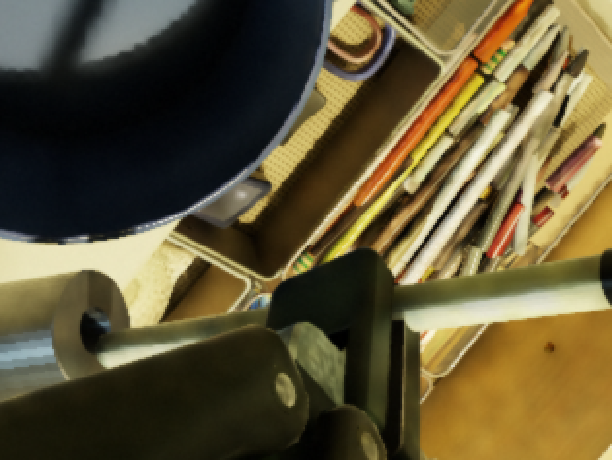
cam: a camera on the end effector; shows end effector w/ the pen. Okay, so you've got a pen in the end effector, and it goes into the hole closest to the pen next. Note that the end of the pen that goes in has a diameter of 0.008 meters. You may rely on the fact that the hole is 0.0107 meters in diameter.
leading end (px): [110, 350]
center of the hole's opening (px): [95, 330]
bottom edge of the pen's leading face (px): [111, 368]
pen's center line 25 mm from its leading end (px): [186, 339]
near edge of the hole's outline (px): [79, 332]
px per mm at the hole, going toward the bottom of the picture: 4.6
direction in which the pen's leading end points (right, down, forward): [-0.80, 0.23, 0.56]
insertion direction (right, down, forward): [-0.93, 0.18, 0.30]
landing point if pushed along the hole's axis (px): [97, 351]
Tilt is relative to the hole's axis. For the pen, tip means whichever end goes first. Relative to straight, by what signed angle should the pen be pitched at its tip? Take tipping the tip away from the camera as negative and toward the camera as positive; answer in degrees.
+17°
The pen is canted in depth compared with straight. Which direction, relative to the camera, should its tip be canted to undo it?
Toward the camera
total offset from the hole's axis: 0.005 m
